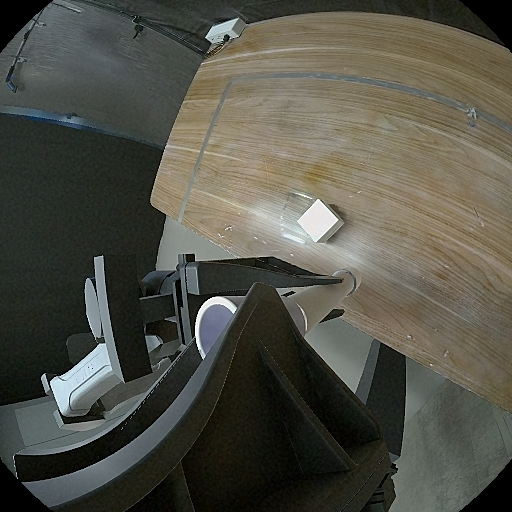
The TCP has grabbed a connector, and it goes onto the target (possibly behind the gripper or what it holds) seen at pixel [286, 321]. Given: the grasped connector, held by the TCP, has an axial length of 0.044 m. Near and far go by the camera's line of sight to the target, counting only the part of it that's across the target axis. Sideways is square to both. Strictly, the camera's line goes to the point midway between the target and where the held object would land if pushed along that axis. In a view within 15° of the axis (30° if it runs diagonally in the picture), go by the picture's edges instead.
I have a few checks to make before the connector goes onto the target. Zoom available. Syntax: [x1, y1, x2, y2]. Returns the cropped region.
[180, 280, 320, 420]
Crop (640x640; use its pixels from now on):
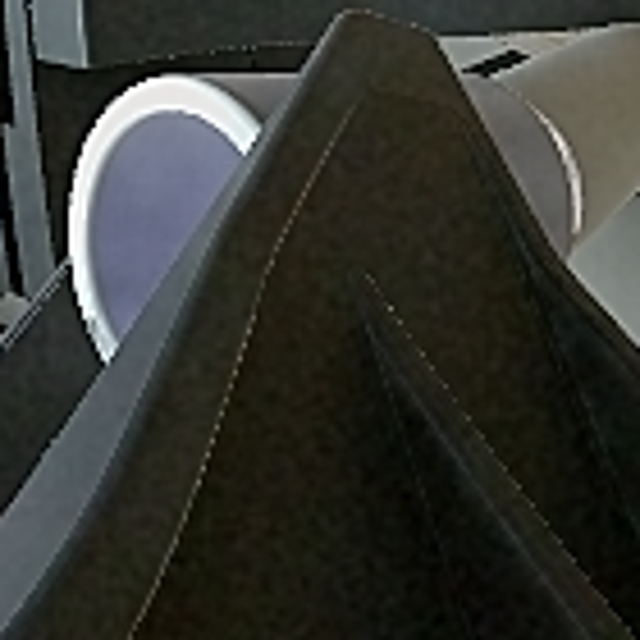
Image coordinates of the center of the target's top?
[484, 191]
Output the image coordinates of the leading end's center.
[454, 207]
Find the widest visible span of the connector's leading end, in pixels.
273 px
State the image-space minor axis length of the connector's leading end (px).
227 px
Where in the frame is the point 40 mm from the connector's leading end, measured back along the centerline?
[203, 256]
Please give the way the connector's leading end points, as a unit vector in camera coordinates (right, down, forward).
[0.65, 0.12, 0.75]
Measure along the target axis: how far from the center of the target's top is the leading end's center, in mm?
8 mm
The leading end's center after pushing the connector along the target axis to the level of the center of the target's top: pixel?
[485, 188]
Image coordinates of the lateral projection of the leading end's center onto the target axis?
[453, 210]
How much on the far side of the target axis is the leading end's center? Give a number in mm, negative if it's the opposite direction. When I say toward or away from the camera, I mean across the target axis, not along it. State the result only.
0
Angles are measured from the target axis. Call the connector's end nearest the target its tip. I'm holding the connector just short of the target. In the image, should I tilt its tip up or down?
Up
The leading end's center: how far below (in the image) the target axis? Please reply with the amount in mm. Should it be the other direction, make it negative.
0
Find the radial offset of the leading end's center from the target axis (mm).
0 mm
